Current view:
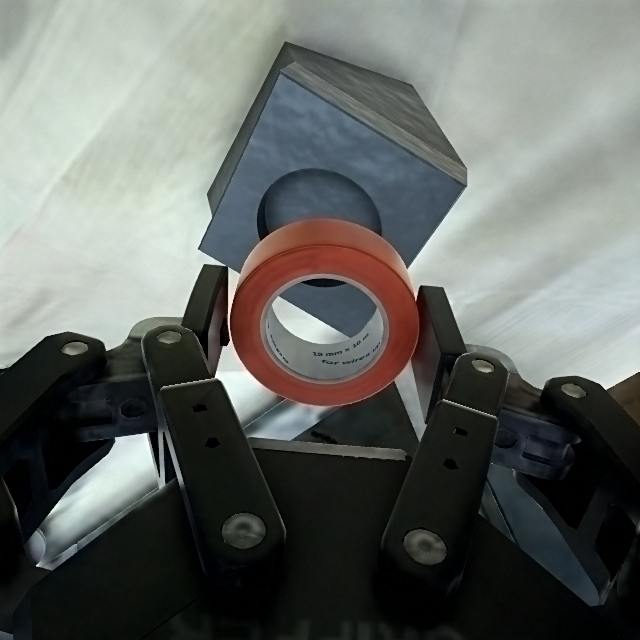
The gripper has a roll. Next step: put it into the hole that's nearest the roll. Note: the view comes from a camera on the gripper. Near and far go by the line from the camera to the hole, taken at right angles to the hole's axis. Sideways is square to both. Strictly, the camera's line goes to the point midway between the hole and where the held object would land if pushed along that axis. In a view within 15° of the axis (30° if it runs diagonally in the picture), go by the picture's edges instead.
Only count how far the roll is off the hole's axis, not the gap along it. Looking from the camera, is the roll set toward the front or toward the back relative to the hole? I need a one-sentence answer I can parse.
It is set toward the front.
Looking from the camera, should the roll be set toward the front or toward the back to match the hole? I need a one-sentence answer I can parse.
It should be set toward the back.
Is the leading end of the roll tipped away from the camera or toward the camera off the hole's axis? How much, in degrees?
away, 6 deg
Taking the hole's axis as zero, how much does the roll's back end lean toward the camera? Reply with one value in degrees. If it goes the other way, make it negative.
6
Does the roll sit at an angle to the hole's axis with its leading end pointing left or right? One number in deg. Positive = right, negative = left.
-10
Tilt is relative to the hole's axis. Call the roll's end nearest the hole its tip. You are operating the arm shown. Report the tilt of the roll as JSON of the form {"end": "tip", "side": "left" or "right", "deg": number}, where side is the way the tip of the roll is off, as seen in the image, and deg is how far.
{"end": "tip", "side": "left", "deg": 10}
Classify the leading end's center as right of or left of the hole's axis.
right
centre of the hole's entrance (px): (317, 230)
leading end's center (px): (324, 297)
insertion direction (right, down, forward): [0.21, -0.50, 0.84]
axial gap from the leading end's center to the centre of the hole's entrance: 74.5 mm
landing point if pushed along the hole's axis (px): (361, 212)
